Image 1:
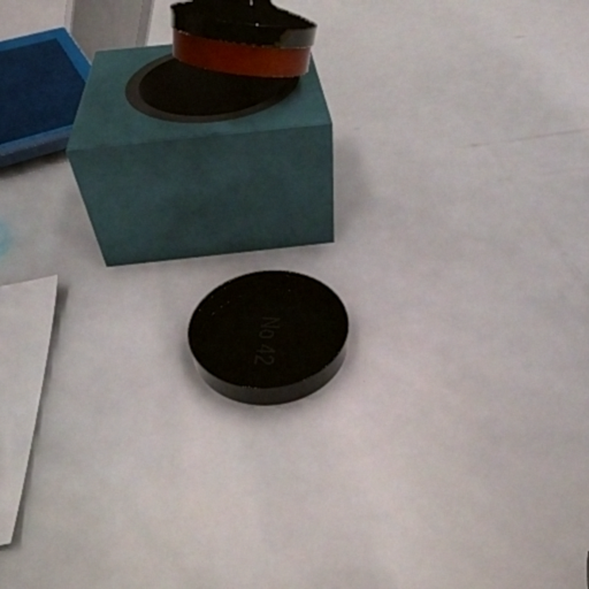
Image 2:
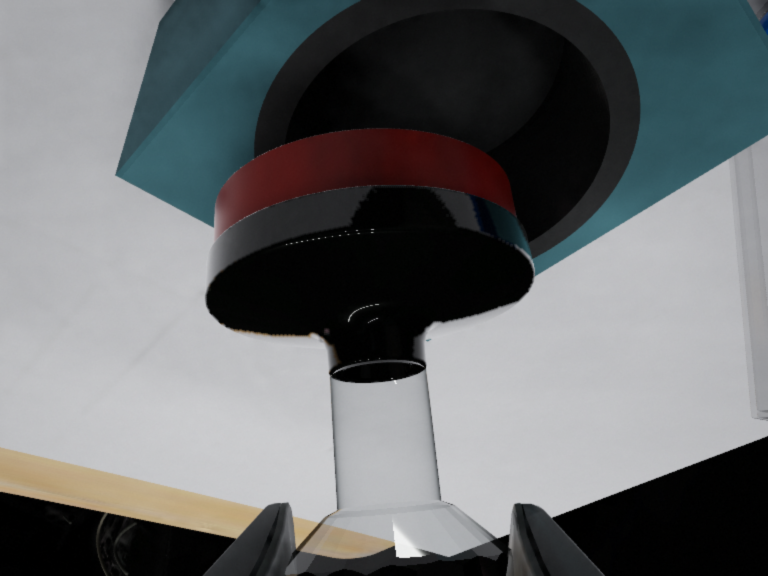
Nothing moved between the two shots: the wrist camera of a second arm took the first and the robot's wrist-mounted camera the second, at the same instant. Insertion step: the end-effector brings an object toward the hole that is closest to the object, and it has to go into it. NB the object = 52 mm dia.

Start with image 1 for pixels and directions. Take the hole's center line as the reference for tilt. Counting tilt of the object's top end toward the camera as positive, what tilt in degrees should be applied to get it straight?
13°

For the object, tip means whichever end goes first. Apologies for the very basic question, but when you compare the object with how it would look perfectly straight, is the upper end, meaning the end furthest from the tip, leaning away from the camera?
Yes

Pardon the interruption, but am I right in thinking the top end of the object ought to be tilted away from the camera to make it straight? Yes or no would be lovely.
No

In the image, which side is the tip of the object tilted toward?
Left

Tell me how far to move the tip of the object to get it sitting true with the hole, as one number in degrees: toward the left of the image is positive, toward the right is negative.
-12°

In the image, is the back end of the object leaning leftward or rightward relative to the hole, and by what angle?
Rightward, 12°

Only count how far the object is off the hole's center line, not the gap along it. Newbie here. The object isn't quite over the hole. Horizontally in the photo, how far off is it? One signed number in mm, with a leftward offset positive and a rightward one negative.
-11 mm

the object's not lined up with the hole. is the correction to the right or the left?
to the left

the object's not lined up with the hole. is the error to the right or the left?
to the right

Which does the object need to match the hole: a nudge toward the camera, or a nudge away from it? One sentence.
It needs a nudge away from the camera.

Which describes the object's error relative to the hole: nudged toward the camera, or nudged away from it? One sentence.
It's nudged toward the camera.

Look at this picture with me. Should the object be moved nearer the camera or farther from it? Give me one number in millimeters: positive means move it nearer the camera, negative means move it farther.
-10 mm
